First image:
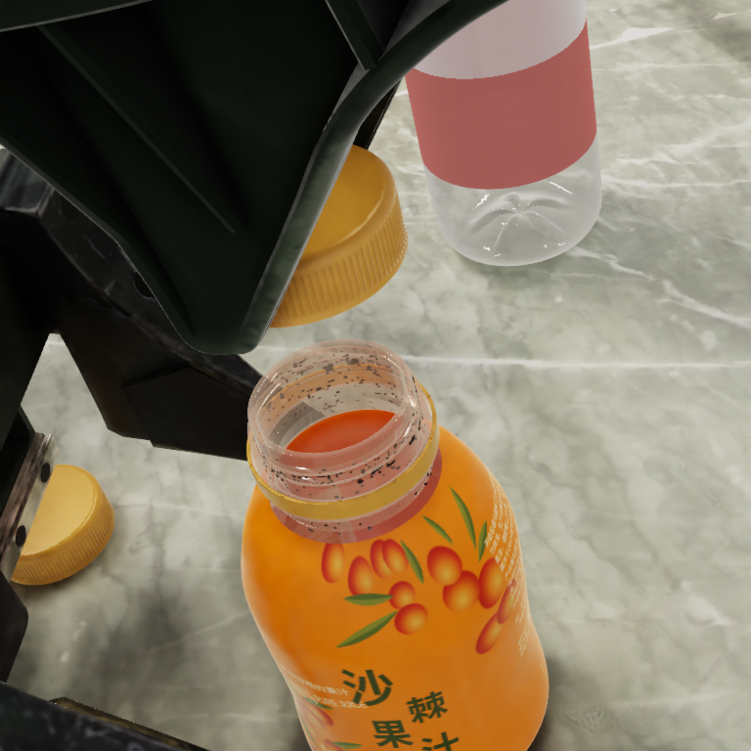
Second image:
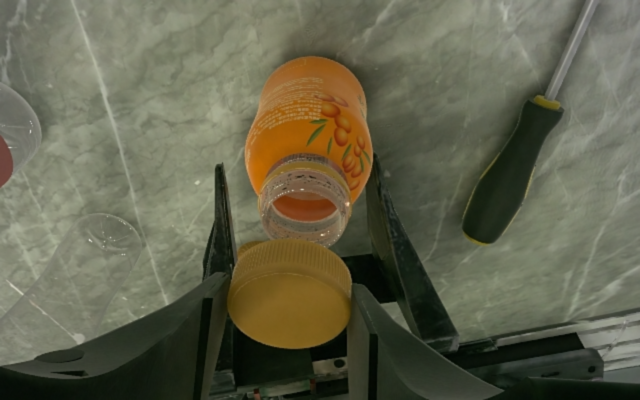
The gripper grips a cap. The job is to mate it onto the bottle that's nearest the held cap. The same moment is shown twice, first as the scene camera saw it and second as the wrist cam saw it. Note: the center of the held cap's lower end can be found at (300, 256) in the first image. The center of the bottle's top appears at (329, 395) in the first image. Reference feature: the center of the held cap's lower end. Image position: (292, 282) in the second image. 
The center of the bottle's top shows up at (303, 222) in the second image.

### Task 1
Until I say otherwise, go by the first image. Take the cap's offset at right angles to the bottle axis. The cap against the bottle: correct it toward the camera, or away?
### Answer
toward the camera
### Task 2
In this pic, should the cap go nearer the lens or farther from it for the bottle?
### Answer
Nearer
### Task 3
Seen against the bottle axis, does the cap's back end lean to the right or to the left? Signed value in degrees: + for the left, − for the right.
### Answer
-1
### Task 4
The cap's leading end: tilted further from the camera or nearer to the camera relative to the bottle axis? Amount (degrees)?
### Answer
0°
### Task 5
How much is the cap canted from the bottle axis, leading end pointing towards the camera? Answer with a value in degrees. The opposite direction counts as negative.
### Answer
0
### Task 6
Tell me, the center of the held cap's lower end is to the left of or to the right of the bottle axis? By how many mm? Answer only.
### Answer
right, 2.8 mm
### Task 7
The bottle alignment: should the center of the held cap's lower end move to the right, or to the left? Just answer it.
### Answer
left
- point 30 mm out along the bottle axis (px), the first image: (292, 281)
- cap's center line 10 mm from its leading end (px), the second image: (289, 306)
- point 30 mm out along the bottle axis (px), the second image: (299, 277)
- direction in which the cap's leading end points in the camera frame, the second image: [0.04, -0.59, 0.81]
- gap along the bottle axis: 34.5 mm
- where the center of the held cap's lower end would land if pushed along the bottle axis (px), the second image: (298, 218)
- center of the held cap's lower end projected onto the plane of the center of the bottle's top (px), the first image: (341, 388)
